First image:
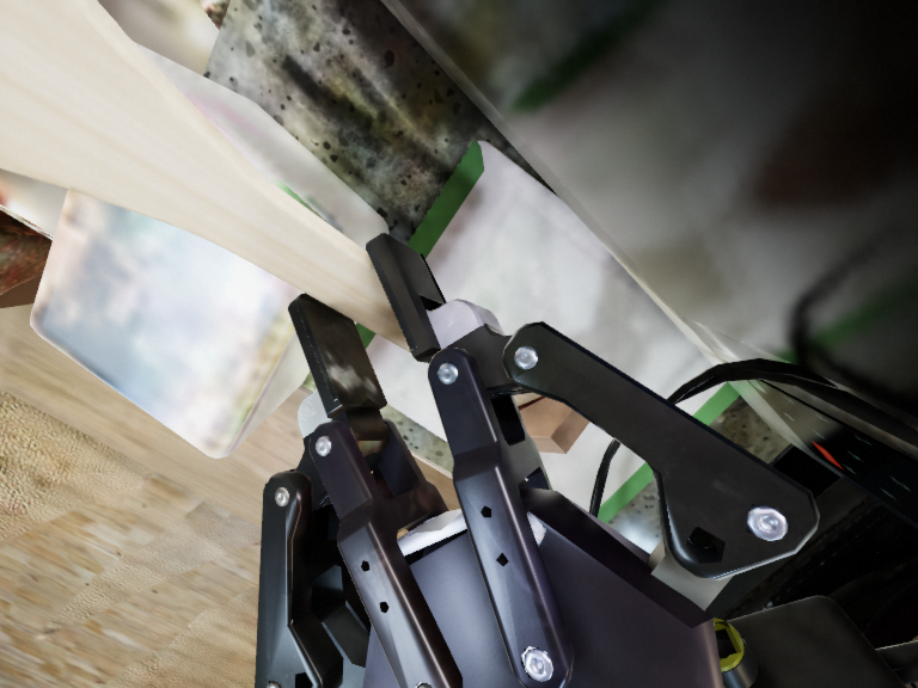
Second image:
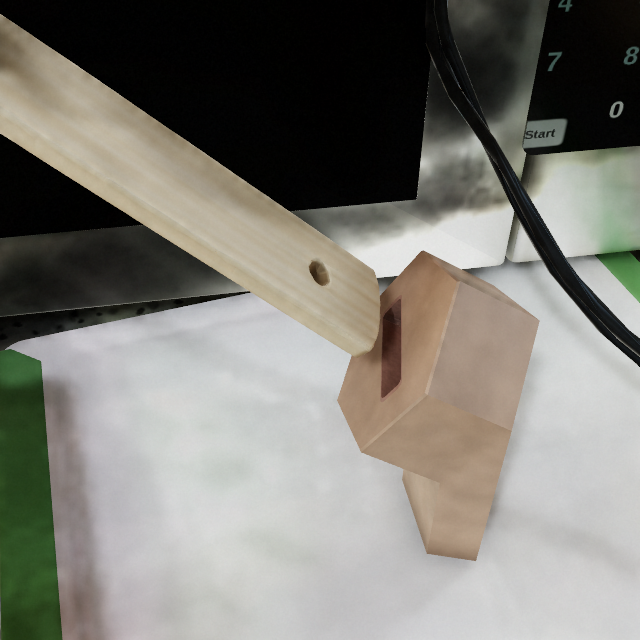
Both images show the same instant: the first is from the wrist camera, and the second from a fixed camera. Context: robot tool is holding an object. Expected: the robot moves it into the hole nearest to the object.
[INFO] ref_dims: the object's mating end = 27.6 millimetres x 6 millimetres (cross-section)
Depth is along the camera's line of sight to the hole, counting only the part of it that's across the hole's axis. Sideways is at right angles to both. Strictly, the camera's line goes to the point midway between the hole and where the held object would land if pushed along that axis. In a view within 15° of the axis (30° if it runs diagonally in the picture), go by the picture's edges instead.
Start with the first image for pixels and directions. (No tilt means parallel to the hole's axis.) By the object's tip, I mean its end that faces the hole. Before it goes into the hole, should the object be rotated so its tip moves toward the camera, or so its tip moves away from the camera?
It should be rotated so its tip moves toward the camera.
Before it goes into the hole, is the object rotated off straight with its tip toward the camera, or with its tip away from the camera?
It's rotated with its tip away from the camera.
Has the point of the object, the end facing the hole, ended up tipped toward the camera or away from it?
Away from it
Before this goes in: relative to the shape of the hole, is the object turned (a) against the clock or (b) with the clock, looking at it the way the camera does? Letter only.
b
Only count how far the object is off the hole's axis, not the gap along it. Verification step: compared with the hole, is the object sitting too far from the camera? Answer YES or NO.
NO
